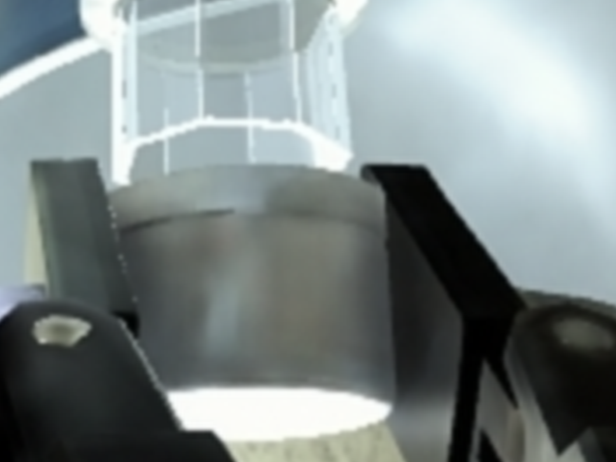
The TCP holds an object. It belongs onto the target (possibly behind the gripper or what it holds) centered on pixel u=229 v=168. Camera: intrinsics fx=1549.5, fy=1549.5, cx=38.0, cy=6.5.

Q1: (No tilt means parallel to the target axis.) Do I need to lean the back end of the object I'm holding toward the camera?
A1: Yes.
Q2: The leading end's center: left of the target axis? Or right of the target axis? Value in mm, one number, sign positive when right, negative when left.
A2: 0
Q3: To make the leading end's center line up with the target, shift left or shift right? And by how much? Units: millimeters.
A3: 0 mm
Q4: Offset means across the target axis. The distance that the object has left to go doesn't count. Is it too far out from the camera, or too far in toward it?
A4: Too far in toward the camera, 2 mm.
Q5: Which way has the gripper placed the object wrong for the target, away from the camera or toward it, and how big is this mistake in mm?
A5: Toward the camera, 2 mm.
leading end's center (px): [234, 211]
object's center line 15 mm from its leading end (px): [243, 351]
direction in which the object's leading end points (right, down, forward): [0.00, -0.90, 0.43]
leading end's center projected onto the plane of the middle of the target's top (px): [232, 161]
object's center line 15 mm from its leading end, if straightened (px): [240, 348]
